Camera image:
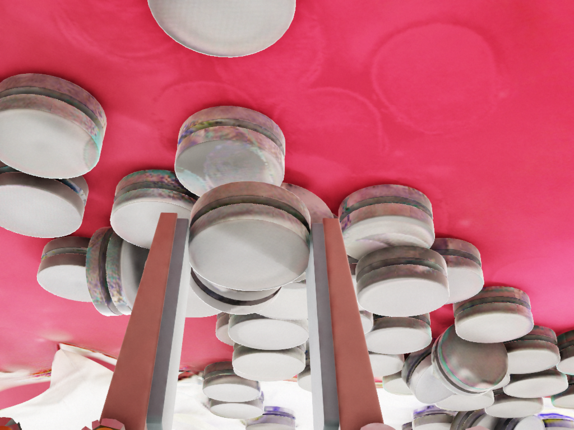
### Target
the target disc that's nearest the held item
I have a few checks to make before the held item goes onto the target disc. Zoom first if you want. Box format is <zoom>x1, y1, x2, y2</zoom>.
<zoom>80, 30, 410, 360</zoom>
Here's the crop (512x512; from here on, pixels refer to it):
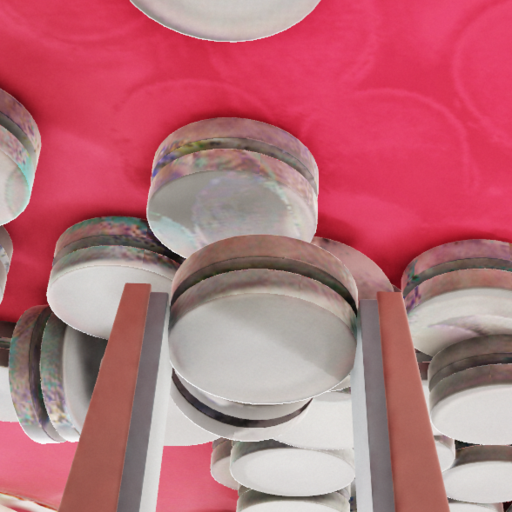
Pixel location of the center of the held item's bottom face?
(265, 294)
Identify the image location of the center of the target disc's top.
(232, 223)
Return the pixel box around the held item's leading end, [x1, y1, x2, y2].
[172, 232, 357, 348]
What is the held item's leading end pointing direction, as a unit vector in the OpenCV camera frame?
[0.00, -0.78, 0.63]
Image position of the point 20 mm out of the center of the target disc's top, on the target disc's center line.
(224, 311)
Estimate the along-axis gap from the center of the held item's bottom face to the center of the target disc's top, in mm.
20
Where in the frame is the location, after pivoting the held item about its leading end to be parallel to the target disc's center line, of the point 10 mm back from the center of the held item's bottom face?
(261, 343)
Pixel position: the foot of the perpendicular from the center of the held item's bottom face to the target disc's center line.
(224, 313)
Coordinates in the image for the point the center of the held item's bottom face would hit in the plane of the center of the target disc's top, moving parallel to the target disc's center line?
(270, 202)
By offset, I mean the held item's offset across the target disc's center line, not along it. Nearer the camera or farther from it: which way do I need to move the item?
Farther from it.
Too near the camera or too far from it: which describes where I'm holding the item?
Too near the camera.
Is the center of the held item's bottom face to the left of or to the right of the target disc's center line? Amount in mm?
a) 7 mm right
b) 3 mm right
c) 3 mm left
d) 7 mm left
a
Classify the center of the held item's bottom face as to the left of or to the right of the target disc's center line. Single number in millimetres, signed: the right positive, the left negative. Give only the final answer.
7
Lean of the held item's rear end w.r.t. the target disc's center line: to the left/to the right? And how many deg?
1° right
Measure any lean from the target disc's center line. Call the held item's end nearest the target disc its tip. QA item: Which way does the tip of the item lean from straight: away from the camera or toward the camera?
The tip leans 7° away from the camera.
